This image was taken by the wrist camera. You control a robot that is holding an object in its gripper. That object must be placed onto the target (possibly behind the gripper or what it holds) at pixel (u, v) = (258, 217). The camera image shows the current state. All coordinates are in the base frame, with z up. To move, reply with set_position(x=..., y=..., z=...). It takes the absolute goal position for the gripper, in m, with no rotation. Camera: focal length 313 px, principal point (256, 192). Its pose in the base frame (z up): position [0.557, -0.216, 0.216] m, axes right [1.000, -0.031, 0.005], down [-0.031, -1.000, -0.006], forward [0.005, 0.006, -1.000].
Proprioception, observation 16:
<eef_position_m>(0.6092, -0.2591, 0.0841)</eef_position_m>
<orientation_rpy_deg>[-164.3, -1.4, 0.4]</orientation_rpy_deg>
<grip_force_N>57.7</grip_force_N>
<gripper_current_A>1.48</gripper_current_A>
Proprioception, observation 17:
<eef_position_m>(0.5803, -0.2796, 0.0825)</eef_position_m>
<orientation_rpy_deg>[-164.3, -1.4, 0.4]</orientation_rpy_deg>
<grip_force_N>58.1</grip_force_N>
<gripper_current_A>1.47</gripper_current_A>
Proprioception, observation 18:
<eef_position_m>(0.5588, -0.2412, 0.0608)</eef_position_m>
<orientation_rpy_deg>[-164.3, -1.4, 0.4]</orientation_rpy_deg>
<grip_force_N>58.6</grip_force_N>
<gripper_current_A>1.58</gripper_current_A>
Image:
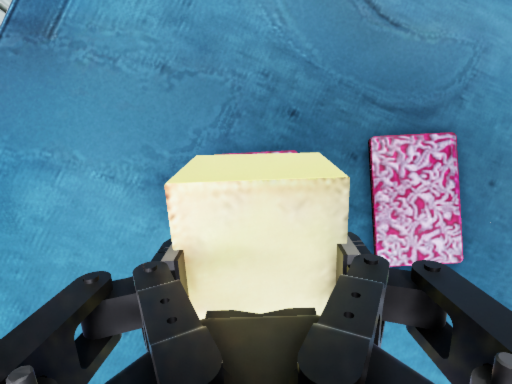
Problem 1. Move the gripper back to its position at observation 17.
set_position(x=0.5803, y=-0.2796, z=0.0825)
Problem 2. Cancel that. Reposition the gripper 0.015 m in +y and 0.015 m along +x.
set_position(x=0.5738, y=-0.2262, z=0.0608)
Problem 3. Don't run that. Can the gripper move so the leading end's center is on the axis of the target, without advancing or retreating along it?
set_position(x=0.5579, y=-0.2451, z=0.0608)
